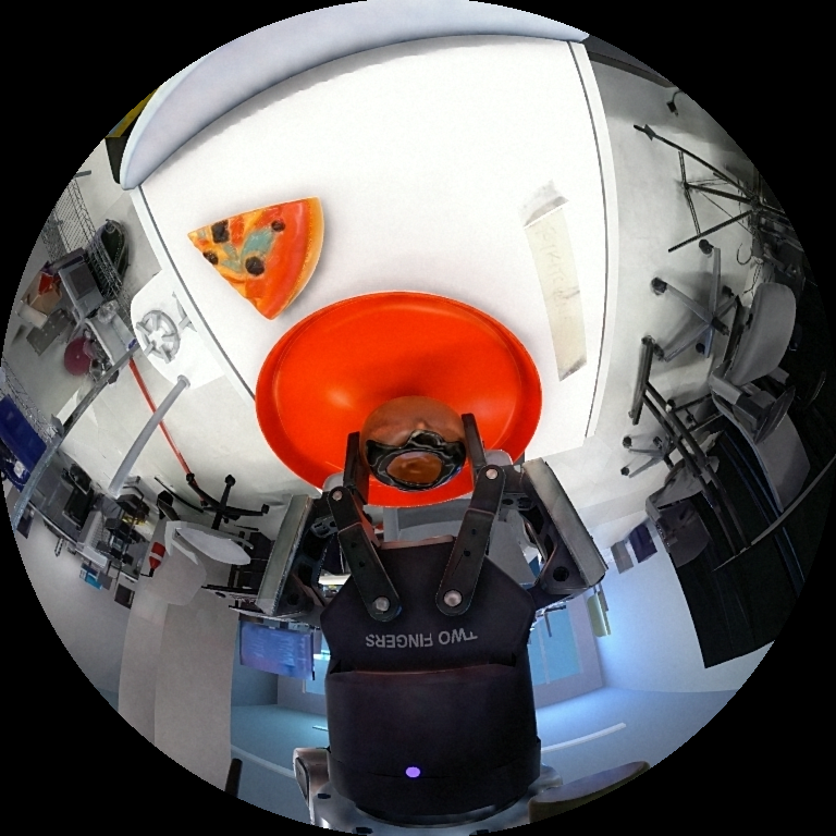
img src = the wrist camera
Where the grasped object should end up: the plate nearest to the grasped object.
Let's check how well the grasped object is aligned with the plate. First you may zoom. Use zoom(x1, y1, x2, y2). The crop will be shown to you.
zoom(180, 190, 660, 670)
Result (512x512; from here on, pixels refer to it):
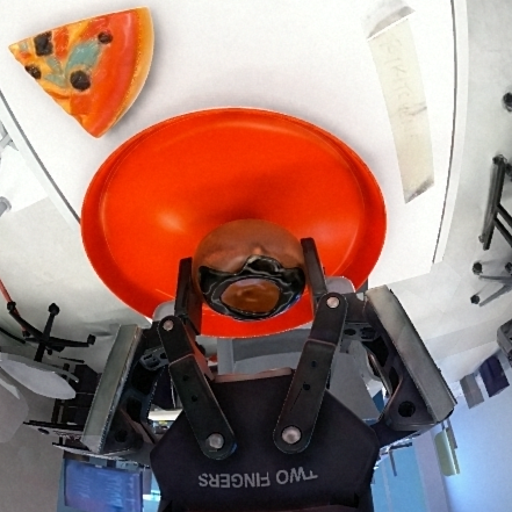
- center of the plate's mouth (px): [233, 260]
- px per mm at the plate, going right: 1.7
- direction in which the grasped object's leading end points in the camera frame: [-0.06, -0.69, 0.72]
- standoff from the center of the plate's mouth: 0.79 cm
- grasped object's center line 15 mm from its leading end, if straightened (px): [249, 279]
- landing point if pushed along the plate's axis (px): [248, 248]
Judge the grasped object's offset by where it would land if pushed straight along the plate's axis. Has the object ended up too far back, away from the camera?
No
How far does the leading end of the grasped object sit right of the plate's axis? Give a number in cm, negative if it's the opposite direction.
0.84
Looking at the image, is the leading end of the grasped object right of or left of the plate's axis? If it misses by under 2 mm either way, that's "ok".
right
